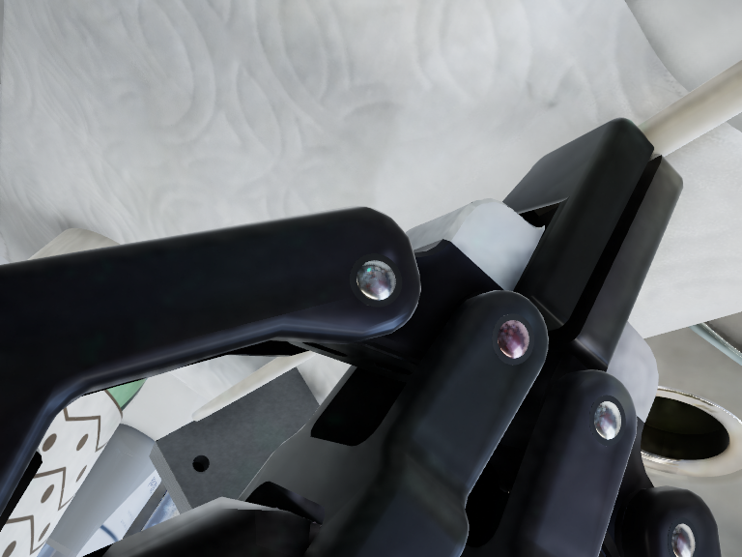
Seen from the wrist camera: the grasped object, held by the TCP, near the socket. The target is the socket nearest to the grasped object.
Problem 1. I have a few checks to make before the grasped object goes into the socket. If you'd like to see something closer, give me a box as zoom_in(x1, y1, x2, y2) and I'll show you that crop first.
zoom_in(70, 350, 240, 520)
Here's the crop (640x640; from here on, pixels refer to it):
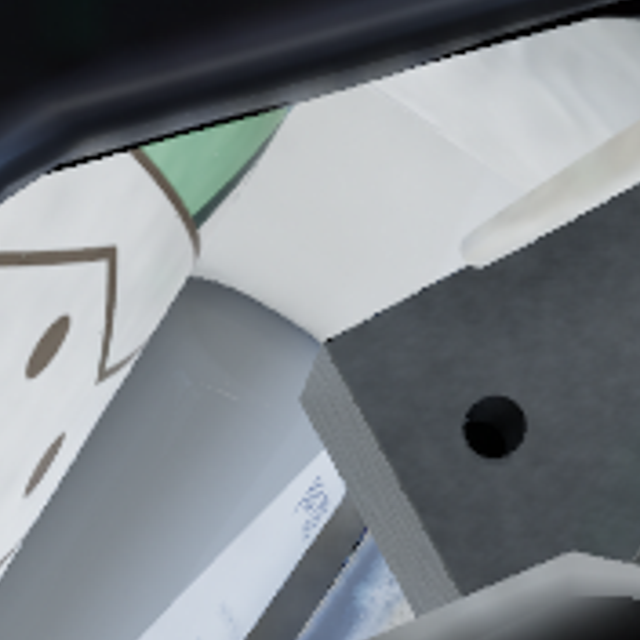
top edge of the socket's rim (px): (498, 395)
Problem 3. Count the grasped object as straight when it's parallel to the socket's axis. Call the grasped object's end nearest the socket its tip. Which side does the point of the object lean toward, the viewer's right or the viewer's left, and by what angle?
The viewer's left, 14°
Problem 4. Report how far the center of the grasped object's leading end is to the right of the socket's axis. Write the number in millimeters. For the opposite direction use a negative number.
-4.3
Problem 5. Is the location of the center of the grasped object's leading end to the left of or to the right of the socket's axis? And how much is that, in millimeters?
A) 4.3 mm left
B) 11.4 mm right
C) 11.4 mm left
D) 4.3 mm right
A
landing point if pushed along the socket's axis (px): (469, 261)
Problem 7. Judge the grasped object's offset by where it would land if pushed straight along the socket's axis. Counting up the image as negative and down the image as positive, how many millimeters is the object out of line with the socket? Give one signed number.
-15.4 mm
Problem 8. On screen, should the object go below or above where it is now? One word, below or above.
below
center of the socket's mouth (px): (494, 426)
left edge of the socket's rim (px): (463, 424)
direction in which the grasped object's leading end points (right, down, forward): [-0.58, 0.39, 0.71]
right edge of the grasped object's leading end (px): (492, 253)
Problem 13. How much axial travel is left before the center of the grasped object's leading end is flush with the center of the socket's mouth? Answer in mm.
Unclear from nearly end-on: probably 0 to 26 mm. A look from the side would help.
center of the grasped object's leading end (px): (475, 250)
